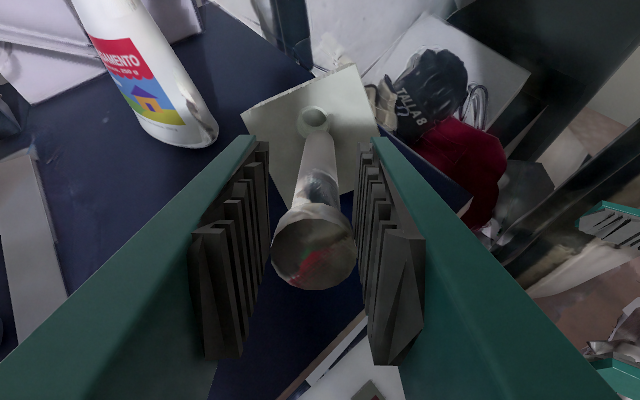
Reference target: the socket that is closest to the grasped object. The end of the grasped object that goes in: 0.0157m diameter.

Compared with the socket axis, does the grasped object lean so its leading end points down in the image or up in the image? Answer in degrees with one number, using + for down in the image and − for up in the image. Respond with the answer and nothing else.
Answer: -1.4

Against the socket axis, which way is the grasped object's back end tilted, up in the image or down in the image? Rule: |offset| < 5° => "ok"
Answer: ok

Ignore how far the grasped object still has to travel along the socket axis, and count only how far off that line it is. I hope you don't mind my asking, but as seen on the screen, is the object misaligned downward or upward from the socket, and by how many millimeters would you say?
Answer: Downward, 10.5 mm

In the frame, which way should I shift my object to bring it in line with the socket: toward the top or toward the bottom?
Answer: top
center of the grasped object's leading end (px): (319, 144)
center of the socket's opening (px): (312, 124)
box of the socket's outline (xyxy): [296, 108, 327, 139]
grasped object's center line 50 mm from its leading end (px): (317, 176)
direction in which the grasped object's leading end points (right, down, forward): [0.01, -0.43, 0.90]

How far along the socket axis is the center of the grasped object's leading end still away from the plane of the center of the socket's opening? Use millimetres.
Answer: Can't tell exactly when looking along the axis: roughly 0 to 17 mm. A look from the side would help.
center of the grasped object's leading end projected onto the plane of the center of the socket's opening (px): (319, 143)
